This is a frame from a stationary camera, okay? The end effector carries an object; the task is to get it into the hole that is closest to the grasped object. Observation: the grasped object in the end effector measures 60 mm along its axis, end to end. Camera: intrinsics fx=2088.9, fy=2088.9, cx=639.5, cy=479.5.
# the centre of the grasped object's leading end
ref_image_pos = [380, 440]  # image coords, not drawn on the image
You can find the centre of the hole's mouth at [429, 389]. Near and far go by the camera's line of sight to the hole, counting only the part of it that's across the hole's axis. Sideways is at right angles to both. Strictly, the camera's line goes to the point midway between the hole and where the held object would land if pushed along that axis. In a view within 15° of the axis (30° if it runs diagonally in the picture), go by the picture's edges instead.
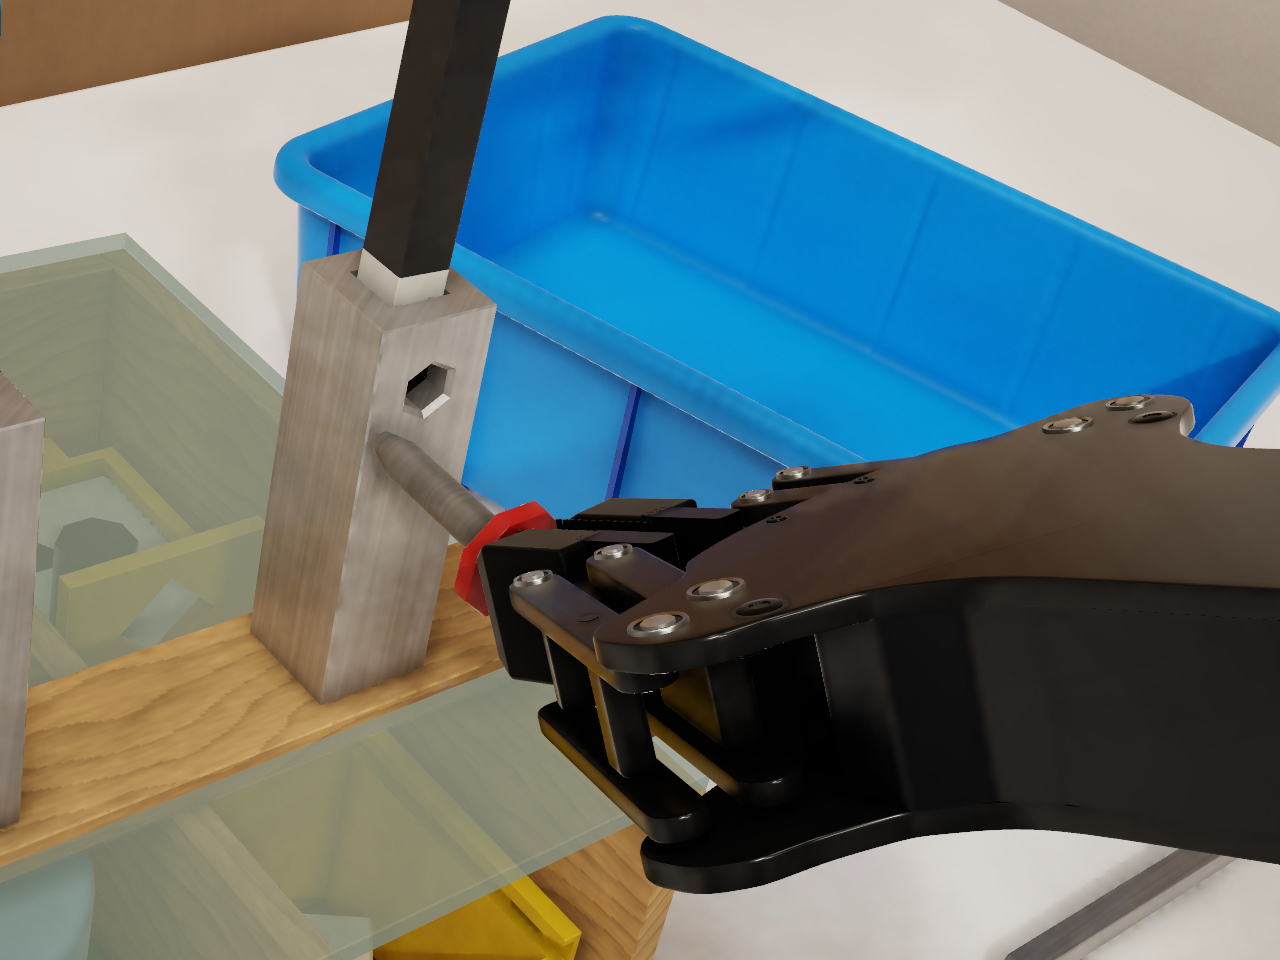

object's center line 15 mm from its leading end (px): [447, 501]
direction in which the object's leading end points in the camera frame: [-0.66, -0.56, 0.49]
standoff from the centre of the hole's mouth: 1 mm
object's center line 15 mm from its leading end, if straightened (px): [445, 498]
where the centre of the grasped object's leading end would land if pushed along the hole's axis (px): [375, 434]
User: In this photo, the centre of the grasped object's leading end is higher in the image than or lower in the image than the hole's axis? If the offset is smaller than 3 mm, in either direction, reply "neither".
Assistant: lower
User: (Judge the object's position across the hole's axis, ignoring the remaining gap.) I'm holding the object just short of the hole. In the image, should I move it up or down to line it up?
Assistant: up
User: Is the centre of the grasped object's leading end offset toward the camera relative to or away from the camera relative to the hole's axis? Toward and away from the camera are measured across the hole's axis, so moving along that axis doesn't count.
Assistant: toward
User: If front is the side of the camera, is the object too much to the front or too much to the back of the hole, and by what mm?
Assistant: Too much to the front, 2 mm.
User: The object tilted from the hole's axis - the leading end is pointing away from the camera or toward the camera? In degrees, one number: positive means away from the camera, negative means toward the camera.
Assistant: -3
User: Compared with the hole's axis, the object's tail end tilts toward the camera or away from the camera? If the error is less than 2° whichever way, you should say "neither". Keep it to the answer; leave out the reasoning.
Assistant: away
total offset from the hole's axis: 10 mm
